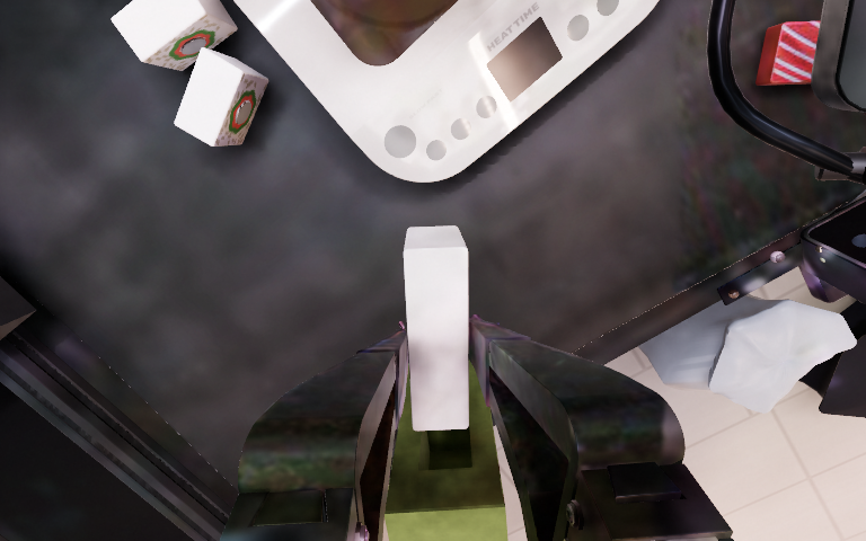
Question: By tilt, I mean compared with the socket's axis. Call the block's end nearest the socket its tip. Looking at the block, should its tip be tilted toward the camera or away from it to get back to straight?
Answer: away
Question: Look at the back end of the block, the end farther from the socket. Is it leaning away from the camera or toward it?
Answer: Away
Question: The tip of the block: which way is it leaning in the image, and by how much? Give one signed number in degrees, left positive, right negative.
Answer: 5°
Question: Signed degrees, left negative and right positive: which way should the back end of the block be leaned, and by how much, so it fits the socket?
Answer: -5°
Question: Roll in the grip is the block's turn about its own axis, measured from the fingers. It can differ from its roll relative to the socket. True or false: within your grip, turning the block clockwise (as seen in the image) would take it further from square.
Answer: True
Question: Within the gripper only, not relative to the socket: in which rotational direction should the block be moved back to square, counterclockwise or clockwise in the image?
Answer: Counterclockwise
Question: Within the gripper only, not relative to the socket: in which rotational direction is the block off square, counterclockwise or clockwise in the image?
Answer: Clockwise
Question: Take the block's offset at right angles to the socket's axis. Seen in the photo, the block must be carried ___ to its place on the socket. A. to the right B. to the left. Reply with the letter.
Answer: A
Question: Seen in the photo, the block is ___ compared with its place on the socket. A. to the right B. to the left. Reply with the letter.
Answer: B
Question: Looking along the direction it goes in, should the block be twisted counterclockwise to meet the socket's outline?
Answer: No.
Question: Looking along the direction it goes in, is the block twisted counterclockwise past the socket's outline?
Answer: Yes.
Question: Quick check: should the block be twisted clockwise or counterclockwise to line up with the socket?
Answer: clockwise
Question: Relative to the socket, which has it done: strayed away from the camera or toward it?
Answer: toward
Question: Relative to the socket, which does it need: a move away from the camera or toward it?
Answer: away
